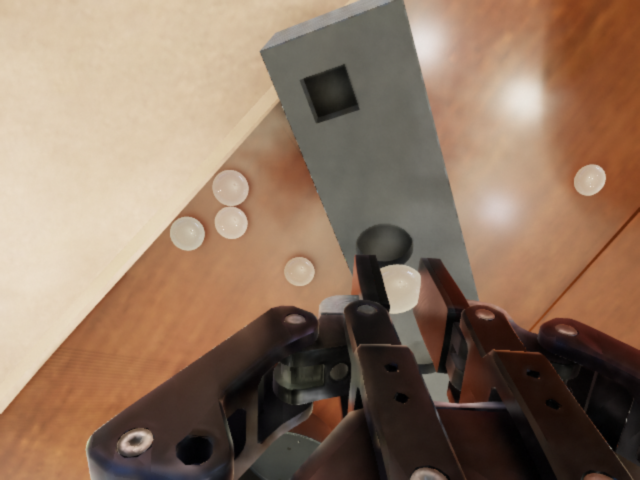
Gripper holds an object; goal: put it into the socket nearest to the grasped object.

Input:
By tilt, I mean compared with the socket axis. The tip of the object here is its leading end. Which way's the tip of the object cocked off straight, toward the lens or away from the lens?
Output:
Toward
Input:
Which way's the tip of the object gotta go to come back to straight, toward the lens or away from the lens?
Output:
Away
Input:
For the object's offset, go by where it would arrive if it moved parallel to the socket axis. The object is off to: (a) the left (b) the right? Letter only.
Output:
b
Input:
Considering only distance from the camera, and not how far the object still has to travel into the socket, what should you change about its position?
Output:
Move it farther from the camera
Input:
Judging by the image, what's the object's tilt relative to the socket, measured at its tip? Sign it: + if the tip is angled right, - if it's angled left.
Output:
-5.9°
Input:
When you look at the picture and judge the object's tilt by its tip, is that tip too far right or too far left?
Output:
The tip is too far left.
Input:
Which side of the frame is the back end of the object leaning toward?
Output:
Right
